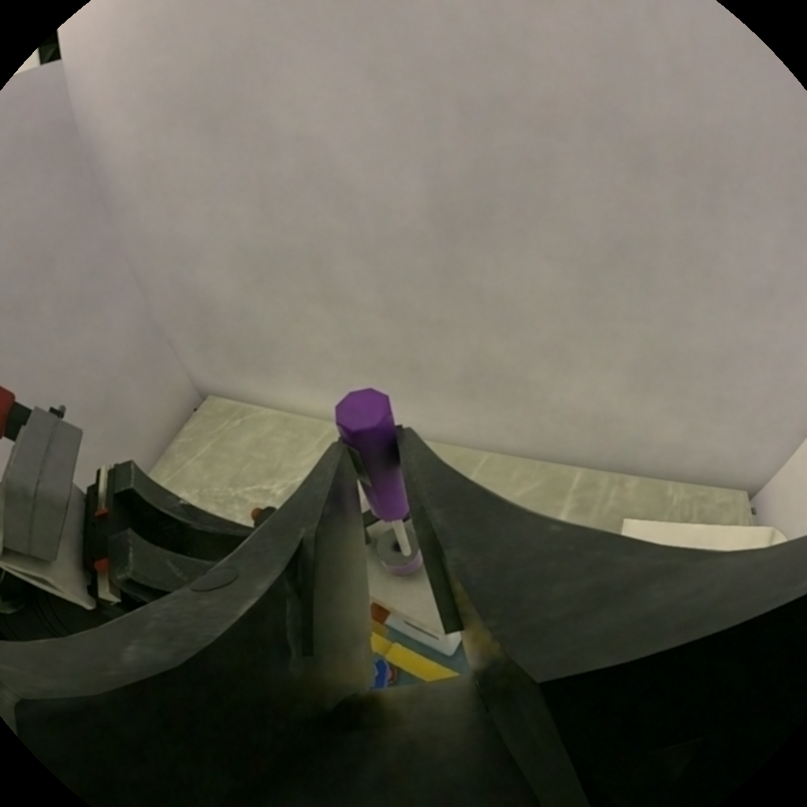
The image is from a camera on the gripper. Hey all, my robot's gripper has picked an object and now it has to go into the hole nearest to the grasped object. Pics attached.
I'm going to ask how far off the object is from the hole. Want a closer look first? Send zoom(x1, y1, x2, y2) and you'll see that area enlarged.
zoom(380, 500, 480, 600)
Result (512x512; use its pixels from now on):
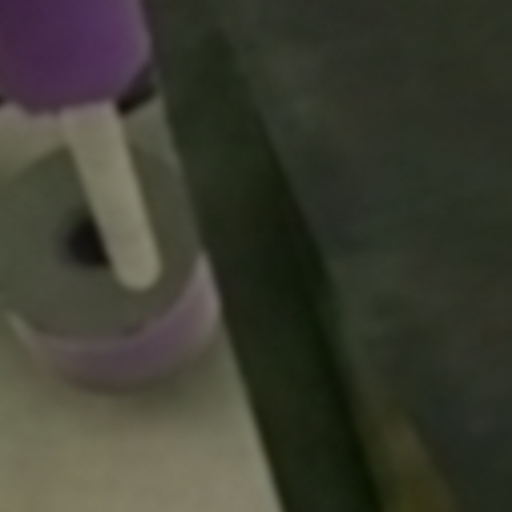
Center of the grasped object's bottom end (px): [141, 278]
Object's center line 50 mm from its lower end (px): [88, 117]
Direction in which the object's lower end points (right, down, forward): [0.11, 0.67, 0.73]
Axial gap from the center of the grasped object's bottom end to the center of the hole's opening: 8 mm
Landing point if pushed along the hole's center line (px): [149, 301]
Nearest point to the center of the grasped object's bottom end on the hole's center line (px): [82, 213]
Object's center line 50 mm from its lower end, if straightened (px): [78, 97]
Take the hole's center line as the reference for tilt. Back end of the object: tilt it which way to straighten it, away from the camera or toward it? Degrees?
Away from the camera, 3°
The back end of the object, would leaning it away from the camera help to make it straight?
Yes
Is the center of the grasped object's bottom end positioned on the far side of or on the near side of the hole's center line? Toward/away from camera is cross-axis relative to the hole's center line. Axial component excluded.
Near side
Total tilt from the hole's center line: 3°
